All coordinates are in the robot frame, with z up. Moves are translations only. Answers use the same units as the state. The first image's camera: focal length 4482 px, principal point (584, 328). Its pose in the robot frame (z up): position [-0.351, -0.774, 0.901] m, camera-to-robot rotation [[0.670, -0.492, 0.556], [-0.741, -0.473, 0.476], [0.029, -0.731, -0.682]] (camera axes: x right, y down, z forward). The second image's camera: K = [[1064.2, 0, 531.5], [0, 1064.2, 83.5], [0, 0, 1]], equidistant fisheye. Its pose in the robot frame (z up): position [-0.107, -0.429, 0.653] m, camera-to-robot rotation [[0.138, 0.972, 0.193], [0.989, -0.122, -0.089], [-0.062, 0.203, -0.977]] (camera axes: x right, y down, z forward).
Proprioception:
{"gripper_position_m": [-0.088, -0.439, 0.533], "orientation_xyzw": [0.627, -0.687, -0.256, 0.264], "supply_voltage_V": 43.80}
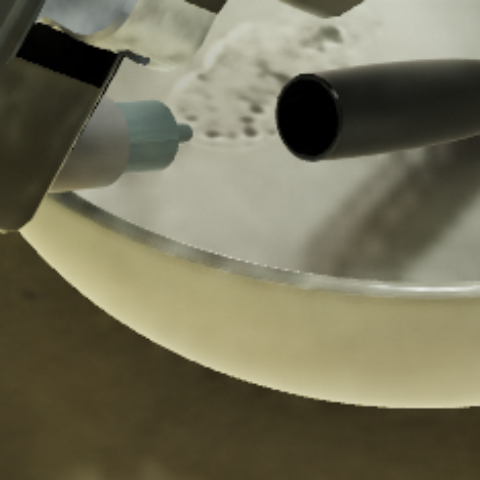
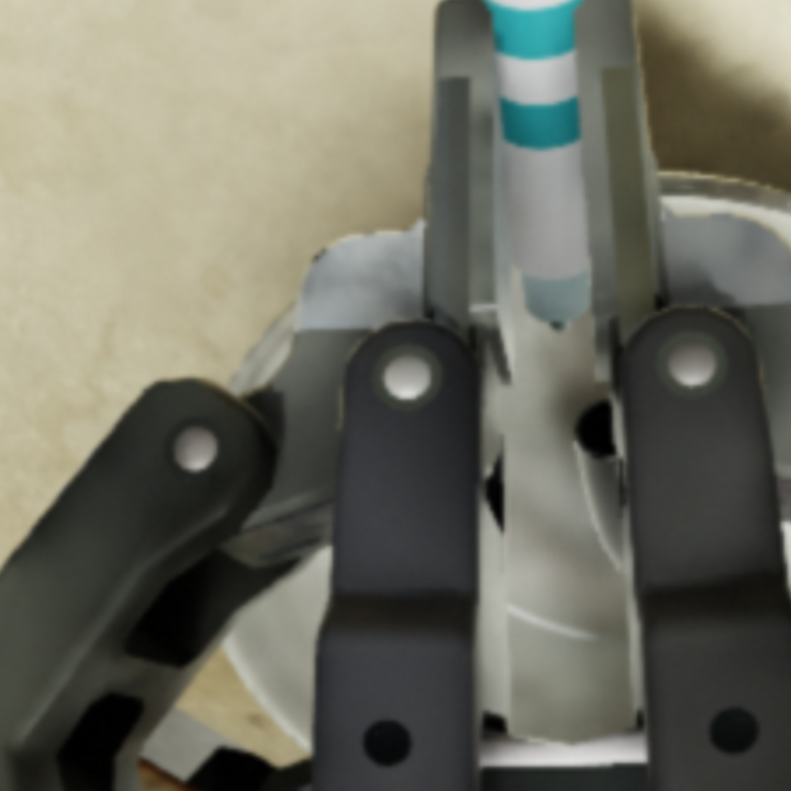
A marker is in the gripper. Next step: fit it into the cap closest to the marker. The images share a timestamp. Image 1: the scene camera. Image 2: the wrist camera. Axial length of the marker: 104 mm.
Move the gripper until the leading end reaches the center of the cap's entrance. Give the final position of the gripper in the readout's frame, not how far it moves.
[-0.062, -0.435, 0.517]
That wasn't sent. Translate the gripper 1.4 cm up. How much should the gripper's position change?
[0.000, 0.000, 0.014]
